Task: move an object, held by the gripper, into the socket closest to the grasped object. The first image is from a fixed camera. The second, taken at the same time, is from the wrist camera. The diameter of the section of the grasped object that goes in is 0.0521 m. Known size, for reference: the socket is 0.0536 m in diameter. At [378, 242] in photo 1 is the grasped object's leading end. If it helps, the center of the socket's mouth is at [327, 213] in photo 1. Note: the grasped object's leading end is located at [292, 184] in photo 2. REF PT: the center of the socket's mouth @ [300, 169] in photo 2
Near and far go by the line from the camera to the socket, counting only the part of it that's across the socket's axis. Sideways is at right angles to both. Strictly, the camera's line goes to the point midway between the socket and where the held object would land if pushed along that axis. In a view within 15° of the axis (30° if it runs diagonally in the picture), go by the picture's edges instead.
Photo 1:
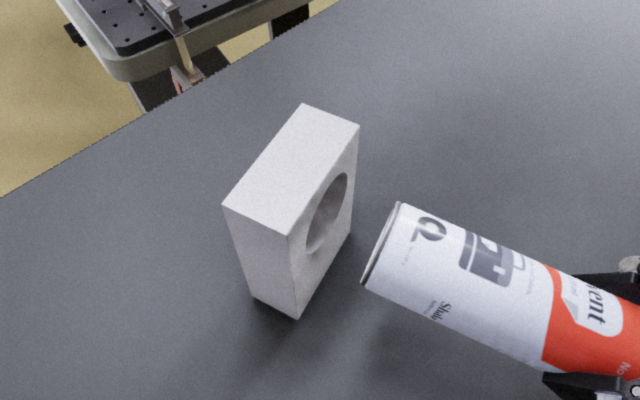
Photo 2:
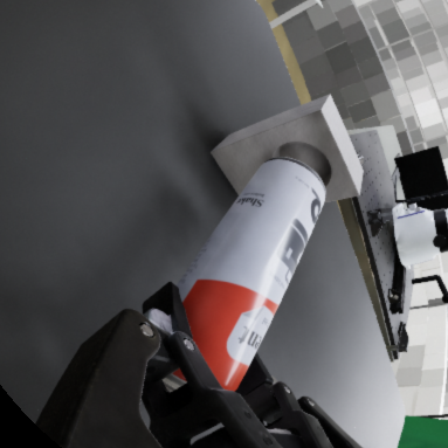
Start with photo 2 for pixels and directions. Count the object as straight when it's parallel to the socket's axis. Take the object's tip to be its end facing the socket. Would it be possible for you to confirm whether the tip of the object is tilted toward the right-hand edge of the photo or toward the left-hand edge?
It is tilted toward the right-hand edge.

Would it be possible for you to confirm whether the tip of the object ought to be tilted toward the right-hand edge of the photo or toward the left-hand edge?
It ought to be tilted toward the left-hand edge.

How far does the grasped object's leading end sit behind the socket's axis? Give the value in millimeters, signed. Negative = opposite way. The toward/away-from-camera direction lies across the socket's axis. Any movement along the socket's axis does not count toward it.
-12

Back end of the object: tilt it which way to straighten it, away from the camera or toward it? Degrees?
Toward the camera, 8°
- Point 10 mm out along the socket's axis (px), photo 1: [342, 220]
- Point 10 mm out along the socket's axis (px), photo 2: [297, 176]
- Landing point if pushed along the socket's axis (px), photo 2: [305, 158]
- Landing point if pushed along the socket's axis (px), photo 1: [320, 216]

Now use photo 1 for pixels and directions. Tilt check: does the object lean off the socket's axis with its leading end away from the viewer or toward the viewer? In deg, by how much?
Toward, 8 degrees

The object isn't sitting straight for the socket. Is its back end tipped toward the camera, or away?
Away
